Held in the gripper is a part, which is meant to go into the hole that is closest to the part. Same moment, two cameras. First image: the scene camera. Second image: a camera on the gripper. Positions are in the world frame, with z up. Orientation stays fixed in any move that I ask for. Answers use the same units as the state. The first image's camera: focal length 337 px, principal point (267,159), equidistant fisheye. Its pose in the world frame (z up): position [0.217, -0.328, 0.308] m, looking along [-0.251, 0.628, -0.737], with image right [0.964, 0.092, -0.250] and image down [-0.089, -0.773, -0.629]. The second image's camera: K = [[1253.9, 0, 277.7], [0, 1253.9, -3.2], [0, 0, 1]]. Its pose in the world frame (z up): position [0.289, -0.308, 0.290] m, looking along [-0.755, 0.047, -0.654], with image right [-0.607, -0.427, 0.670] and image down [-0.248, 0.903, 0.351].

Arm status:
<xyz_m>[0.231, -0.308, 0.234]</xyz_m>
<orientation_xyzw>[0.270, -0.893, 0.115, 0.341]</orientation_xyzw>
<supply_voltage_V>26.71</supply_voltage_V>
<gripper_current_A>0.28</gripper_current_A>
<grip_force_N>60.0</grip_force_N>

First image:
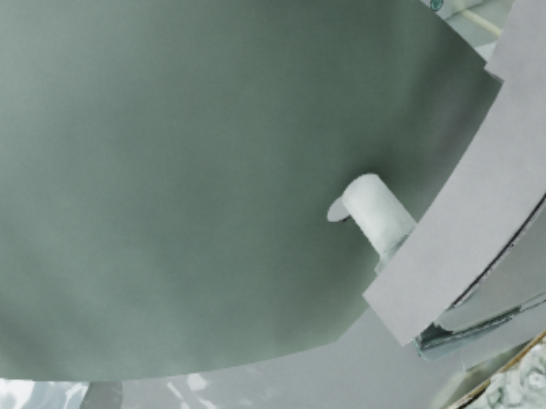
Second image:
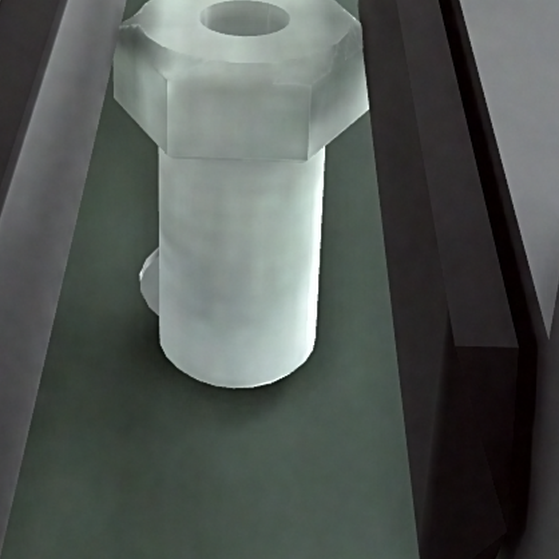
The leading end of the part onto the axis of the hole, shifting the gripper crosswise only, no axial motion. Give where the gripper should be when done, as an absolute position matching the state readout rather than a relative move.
[0.228, -0.311, 0.227]
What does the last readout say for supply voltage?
26.71 V
